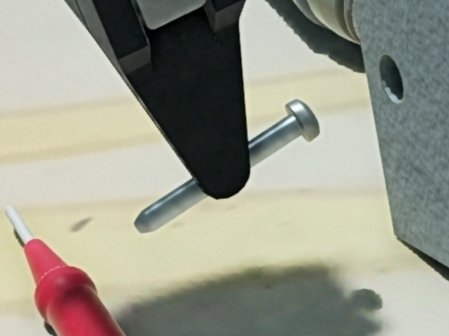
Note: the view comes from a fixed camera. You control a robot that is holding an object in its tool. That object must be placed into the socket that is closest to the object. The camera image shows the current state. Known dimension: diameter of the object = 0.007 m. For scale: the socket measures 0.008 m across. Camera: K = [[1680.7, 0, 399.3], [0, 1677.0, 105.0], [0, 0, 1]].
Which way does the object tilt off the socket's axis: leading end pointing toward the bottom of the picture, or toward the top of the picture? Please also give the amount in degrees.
Up, 16.2°
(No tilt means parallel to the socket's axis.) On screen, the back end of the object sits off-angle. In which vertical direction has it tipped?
Down
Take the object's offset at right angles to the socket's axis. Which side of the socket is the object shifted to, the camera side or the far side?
The camera side, 2.0 mm.
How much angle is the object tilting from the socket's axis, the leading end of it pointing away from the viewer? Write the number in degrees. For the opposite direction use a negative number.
-10.0
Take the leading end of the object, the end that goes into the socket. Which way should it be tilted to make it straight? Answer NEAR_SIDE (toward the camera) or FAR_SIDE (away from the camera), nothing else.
FAR_SIDE
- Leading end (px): (312, 113)
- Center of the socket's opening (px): (391, 78)
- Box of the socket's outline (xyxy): [379, 54, 403, 102]
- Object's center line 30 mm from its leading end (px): (147, 221)
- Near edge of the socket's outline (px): (401, 75)
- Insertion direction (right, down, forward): [0.88, -0.27, 0.39]
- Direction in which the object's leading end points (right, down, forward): [0.82, -0.54, 0.21]
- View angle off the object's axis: 80.5°
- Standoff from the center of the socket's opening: 15.3 mm
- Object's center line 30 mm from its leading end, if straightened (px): (128, 169)
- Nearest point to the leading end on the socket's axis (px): (304, 104)
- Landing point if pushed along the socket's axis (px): (399, 87)
